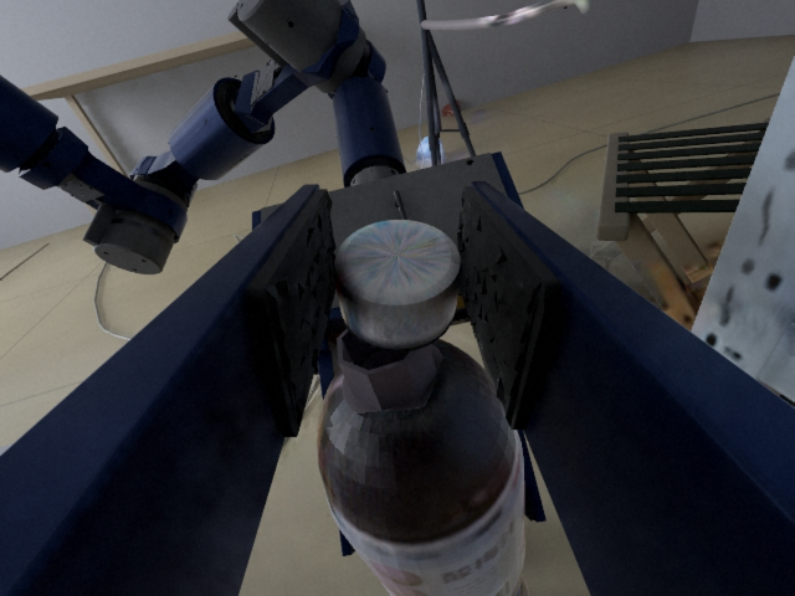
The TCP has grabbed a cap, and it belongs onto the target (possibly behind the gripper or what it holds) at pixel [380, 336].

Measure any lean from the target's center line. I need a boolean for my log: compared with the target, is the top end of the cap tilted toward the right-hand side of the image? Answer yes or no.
yes
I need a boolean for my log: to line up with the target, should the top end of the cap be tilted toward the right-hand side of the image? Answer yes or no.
no
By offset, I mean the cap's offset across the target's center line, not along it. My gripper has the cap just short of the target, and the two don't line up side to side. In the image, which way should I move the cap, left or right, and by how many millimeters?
Left, 8 mm
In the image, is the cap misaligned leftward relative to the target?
No
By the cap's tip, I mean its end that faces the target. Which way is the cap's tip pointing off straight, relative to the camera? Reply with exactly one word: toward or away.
away
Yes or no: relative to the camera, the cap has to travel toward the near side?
Yes
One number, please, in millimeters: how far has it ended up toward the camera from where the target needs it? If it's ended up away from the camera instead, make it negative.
-5 mm
